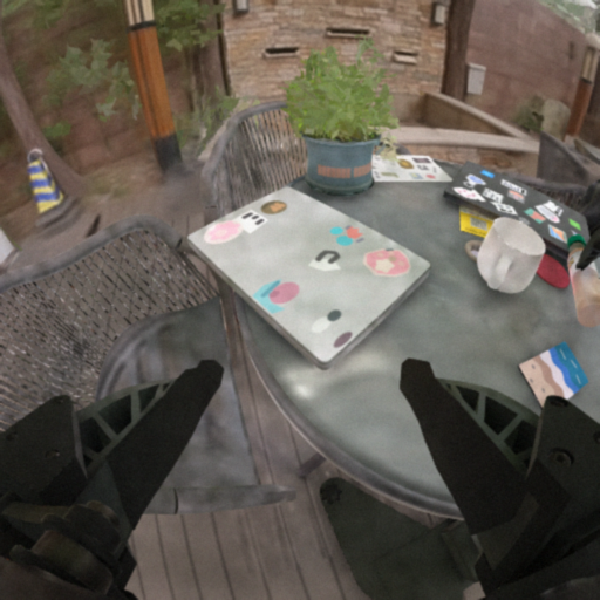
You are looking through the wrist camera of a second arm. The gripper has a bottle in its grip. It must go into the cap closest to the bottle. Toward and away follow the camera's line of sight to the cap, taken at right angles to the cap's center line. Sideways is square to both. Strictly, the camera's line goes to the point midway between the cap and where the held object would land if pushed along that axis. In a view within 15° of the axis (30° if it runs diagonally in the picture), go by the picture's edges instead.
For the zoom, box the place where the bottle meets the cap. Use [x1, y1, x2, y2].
[480, 190, 600, 310]
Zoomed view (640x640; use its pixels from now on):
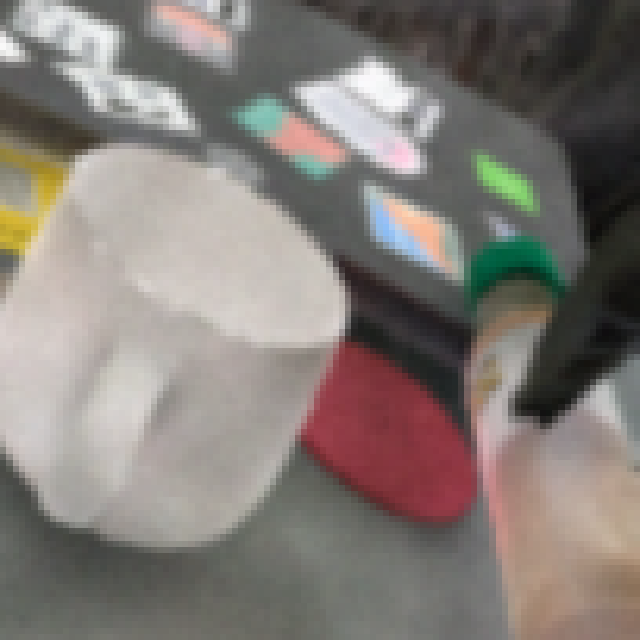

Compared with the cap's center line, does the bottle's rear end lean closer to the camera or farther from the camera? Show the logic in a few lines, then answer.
If it were straight, the bottle would be seen about 44° from end-on
It's seen about 37° from end-on
Its rear end leans 44 - 37 = 7° closer to the camera, so its leading end points farther from the camera
=> closer

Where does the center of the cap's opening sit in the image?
(519, 309)

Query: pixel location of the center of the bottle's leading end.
(516, 319)

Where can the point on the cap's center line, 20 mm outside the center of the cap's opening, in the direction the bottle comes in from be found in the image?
(530, 348)

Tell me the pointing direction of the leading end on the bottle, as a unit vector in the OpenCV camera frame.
[0.48, -0.69, 0.54]

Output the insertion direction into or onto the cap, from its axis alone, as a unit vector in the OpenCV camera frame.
[0.40, -0.78, 0.48]

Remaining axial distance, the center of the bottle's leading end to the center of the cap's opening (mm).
Can't tell exactly from this far: about 0 to 37 mm. A closer look would settle it.

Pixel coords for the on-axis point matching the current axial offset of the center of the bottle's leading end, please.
(526, 331)

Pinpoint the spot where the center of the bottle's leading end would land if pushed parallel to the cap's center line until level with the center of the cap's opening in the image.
(510, 296)
